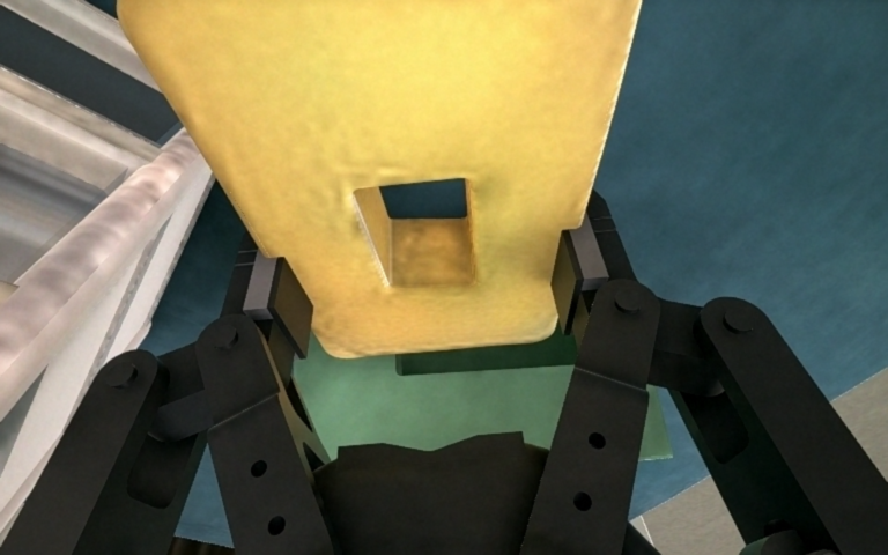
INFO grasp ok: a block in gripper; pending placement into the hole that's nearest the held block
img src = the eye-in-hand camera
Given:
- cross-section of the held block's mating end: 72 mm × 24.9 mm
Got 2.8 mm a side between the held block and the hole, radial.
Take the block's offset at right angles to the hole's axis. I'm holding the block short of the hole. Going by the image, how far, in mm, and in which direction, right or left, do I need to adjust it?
21.7 mm, right

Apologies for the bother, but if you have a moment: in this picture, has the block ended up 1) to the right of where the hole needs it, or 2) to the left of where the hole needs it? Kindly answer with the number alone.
2

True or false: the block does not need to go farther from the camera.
False

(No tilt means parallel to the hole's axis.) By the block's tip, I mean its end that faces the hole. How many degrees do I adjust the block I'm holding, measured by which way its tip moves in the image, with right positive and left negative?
-8°

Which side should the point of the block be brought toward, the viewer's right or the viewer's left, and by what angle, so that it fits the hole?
The viewer's left, 8°

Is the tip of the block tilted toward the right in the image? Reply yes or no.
yes

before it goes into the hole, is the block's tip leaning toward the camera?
yes

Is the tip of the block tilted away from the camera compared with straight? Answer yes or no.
no

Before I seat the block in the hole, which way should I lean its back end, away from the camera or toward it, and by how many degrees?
Toward the camera, by 10 degrees.
